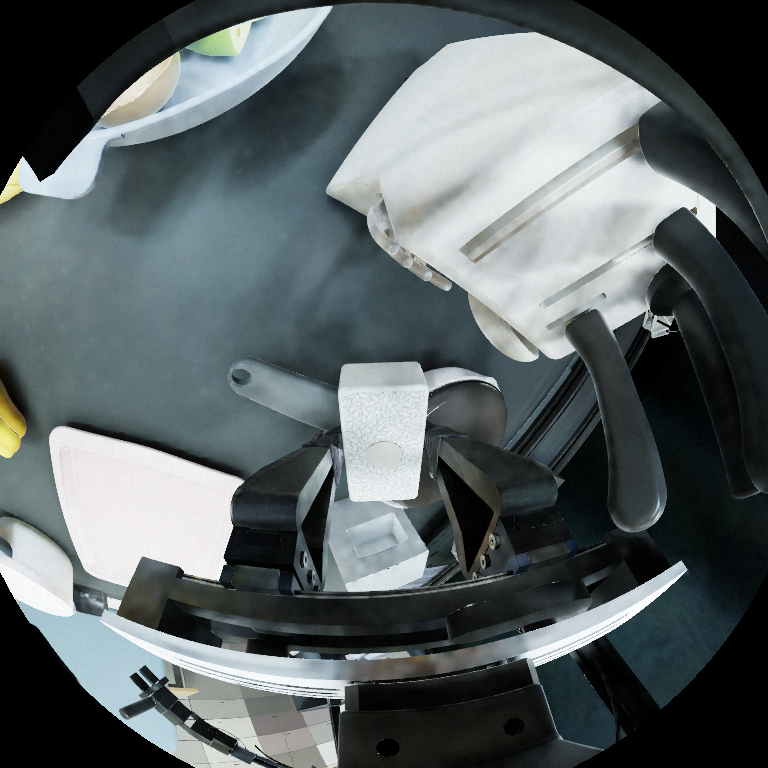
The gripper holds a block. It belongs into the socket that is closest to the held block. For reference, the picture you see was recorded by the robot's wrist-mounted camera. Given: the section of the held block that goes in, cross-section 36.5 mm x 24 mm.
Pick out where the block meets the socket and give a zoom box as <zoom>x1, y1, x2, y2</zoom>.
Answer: <zoom>230, 350, 510, 630</zoom>
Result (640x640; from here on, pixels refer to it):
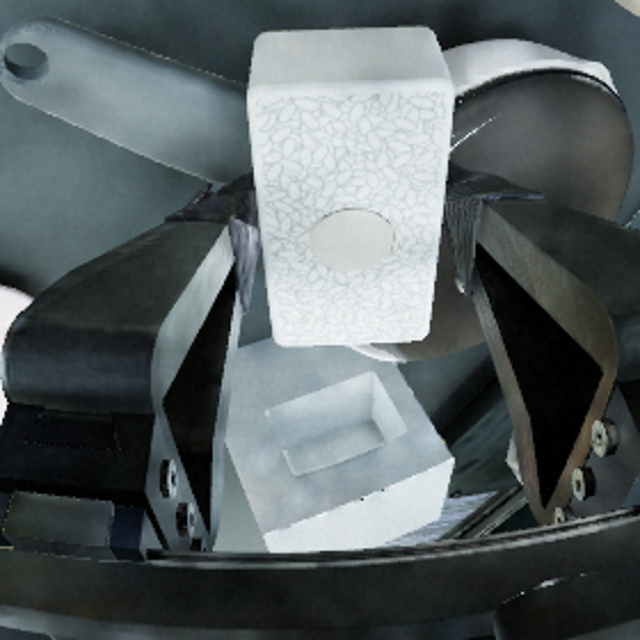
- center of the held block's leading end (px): [349, 310]
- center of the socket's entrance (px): [336, 422]
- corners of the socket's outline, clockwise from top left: [264, 409], [373, 370], [410, 433], [294, 478]
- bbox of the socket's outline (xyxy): [264, 370, 410, 478]
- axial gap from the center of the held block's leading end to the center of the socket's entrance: 7.65 cm
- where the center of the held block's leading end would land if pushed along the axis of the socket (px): [354, 443]
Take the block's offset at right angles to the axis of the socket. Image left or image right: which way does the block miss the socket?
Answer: Image right
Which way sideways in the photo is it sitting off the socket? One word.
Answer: right
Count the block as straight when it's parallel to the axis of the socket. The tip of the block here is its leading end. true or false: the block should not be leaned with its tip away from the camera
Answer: false
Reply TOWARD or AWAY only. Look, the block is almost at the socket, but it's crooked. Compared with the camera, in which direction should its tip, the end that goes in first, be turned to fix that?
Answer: AWAY
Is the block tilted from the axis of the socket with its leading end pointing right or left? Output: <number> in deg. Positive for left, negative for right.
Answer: 1
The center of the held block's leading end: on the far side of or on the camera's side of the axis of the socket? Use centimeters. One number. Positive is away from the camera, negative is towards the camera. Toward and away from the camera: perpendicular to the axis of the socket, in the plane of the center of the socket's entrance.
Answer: -0.86
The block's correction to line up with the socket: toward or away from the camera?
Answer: Away
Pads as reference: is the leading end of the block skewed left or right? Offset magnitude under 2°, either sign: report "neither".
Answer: neither
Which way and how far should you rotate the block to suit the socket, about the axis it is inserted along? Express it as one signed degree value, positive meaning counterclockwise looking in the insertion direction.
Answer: +21°
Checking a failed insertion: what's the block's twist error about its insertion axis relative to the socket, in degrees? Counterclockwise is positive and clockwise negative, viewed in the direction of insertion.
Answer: -21°
